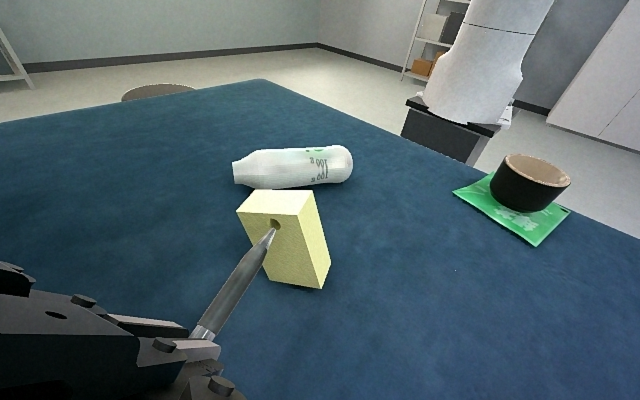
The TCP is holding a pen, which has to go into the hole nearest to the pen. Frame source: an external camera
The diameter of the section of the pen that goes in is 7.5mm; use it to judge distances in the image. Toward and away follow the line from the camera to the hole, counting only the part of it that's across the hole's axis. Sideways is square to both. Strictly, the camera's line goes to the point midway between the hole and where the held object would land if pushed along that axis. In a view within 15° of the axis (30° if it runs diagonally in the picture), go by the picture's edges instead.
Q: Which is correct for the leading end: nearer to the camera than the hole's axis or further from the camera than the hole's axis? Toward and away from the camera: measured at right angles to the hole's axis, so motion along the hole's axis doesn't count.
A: nearer
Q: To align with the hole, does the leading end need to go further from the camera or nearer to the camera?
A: further
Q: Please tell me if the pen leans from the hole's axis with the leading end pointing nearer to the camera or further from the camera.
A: nearer
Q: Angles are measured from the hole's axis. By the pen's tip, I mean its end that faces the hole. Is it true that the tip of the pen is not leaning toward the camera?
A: No
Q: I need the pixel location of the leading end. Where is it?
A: (273,229)
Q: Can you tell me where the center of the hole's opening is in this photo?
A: (273,224)
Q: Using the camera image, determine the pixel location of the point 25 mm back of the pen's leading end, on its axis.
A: (248,267)
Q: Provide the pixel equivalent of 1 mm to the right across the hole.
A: 1.8
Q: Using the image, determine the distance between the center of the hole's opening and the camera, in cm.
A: 14.7 cm
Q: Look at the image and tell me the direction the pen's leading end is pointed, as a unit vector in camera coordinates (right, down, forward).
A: [0.37, -0.66, 0.66]
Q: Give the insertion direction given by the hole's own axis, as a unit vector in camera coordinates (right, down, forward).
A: [0.32, -0.59, 0.74]
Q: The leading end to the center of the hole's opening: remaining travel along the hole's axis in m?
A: 0.006 m
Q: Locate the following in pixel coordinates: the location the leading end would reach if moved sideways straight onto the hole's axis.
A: (268,231)
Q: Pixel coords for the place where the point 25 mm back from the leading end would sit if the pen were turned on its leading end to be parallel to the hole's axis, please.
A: (249,265)
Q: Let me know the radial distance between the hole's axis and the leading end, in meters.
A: 0.004
